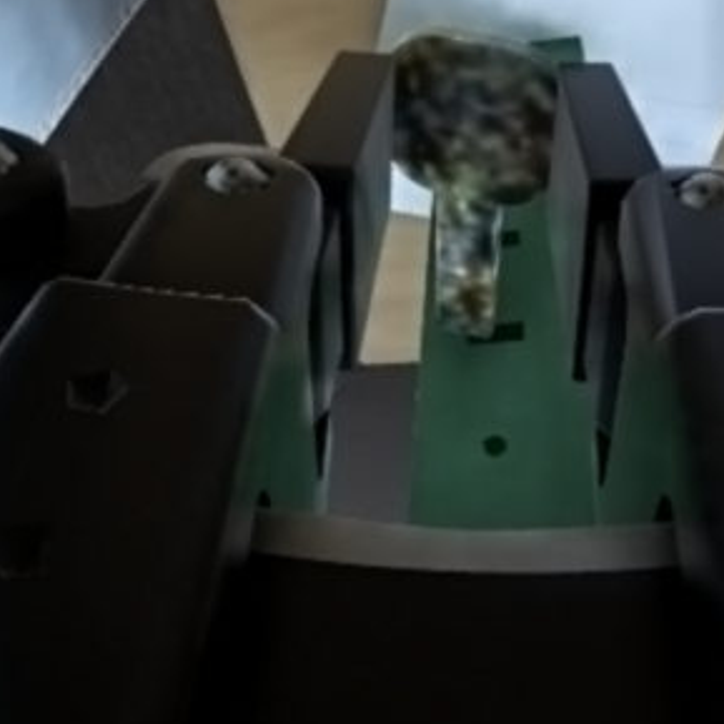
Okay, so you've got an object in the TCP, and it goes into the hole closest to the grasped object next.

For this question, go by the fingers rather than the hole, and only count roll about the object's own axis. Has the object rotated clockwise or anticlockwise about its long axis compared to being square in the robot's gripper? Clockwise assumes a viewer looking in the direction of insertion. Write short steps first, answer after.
Across its leading end, its midline runs from (439, 319) to (492, 332)
Square in the fingers, that would run from (438, 324) to (493, 327)
So it's rolled about 14° clockwise
Answer: clockwise
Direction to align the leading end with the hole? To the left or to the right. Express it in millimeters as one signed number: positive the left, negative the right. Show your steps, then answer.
Leading end at (465, 326), hole at (493, 333)
Gap along the axis ≈ 2.7 mm
Pushed straight in, it lands at (468, 336)
Its miss has a component of 25.2 px to the left
Scale that way ≈ 6.41 px/mm
Offset = 25.2 / 6.41 = 3.9 mm
Answer: -3.9
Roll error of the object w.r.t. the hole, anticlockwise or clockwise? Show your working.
Across its leading end, its midline runs from (439, 319) to (492, 332)
Matched to the hole, that would run from (438, 325) to (493, 327)
So it's rolled about 15° clockwise
Answer: clockwise
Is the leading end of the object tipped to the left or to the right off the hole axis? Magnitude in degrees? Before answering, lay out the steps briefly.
Leading end at (465, 326)
50 mm back along its center line: (476, 61)
If it were straight, that would be at (397, 65)
The difference has a component of 78.1 px to the right
At about 8.32 px/mm, that's 78.1 / 8.32 = 9.4 mm
Its back end leans asin(9.4 / 50) = 11° that way, so its leading end points to the left
Answer: left, 11 degrees
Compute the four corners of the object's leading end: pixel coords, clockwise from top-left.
(442, 312), (495, 325), (489, 339), (436, 326)
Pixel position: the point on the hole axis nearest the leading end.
(491, 323)
